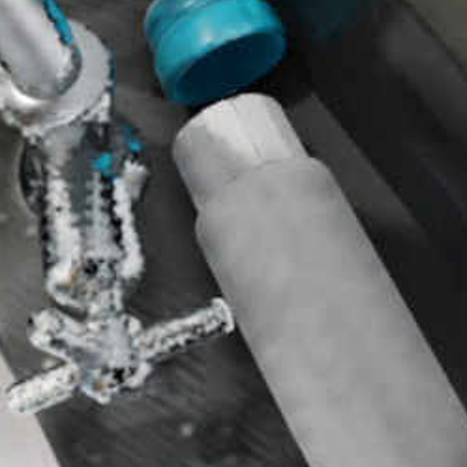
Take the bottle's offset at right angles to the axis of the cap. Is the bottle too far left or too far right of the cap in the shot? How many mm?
Left, 9.2 mm
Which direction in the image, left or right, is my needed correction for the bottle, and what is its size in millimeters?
Right, 9.2 mm
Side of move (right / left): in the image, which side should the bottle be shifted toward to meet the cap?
Right
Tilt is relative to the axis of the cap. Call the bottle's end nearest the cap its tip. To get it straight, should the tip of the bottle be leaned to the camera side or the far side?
Lean it 12° to the camera side.
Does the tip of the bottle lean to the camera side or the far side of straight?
It leans to the far side, by 12°.
